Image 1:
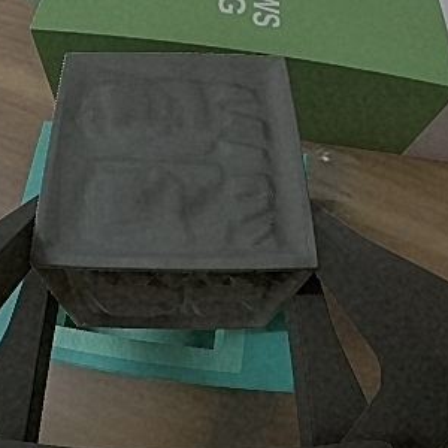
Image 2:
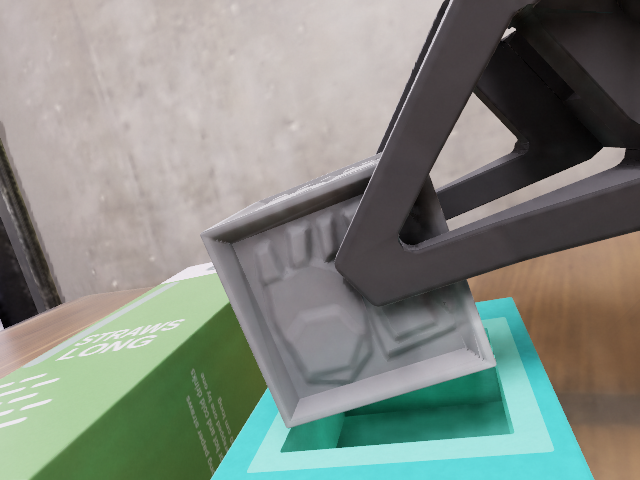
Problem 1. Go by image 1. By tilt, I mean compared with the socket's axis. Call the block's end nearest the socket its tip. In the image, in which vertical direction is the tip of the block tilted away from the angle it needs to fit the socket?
Down
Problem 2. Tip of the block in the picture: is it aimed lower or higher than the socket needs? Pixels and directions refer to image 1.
lower
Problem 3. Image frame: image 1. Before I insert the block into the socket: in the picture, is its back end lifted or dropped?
Lifted
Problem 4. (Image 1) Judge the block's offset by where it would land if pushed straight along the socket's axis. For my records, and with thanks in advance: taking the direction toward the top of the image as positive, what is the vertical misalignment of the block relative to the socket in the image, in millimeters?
+1.9 mm
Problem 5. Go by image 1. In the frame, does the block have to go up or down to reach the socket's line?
It has to go down in the frame.
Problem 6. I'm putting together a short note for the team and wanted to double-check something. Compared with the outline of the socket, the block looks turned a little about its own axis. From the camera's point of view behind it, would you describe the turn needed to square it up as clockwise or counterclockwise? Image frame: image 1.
Clockwise
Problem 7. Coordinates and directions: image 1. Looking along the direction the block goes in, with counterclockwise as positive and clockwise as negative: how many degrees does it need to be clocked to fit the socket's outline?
-7°
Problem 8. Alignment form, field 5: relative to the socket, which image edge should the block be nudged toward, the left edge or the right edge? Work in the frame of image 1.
Left edge
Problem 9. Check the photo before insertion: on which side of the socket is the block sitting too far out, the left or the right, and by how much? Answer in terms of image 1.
The right, 7.8 mm
